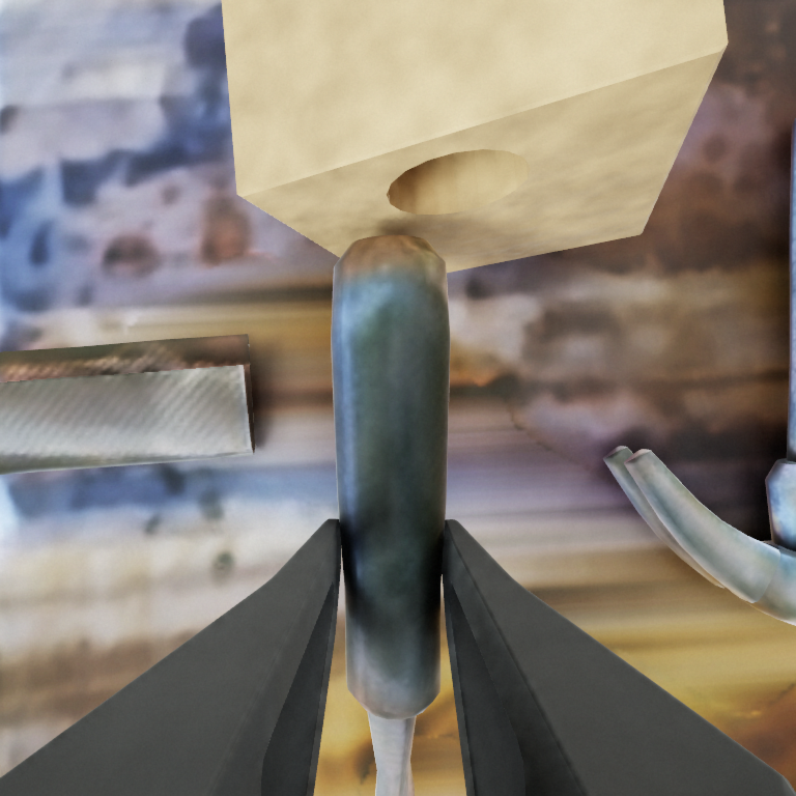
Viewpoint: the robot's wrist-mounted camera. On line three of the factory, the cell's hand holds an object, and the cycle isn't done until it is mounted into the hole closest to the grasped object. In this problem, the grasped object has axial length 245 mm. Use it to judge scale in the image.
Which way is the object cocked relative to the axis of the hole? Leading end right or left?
Right
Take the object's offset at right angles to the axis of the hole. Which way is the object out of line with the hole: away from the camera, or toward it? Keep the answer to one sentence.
It is out of line away from the camera.
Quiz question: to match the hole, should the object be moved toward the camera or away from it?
Toward it
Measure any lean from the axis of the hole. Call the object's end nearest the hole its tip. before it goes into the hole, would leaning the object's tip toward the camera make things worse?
yes
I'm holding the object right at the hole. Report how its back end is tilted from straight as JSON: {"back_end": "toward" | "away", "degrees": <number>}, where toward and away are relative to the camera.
{"back_end": "away", "degrees": 5}
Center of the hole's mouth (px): (456, 186)
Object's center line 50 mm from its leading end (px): (391, 456)
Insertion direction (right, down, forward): [-0.09, -1.00, 0.03]
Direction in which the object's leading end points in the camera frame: [-0.01, -1.00, -0.06]
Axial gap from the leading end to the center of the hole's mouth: 6.5 mm
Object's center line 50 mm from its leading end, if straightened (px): (408, 458)
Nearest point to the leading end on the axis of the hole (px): (459, 217)
